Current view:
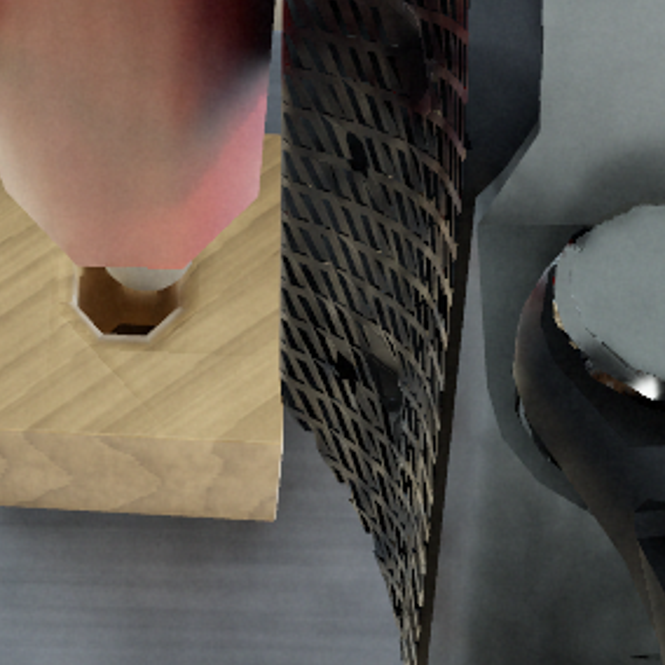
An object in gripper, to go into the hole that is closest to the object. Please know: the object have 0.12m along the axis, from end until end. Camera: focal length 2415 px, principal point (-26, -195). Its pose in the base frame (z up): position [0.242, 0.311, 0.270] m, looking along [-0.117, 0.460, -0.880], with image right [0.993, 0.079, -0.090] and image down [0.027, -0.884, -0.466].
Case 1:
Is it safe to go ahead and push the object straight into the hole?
Not yet. Tilt the object's upper end 7 degrees away from the viewer, pivoting on its leading end. Shift the object 0.0022 m to the left and 0.0026 m away from the viewer. Then guide it straight in.
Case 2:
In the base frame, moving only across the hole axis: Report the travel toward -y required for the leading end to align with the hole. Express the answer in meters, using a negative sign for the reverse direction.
-0.0022
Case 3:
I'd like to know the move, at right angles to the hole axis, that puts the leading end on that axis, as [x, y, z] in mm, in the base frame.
[-2.6, 2.2, 0.0]
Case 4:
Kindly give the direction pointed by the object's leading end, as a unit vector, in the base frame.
[-0.01, 0.13, -0.99]
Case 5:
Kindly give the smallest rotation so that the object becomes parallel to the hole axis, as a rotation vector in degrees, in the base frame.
[-7, 0, 0]
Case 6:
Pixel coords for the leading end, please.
(146, 243)
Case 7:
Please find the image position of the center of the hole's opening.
(126, 277)
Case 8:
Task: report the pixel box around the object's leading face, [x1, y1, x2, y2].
[98, 195, 195, 292]
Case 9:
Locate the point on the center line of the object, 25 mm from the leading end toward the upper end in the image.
(138, 186)
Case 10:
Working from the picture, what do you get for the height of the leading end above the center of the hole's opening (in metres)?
0.0178
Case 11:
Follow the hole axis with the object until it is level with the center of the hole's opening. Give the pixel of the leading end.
(152, 301)
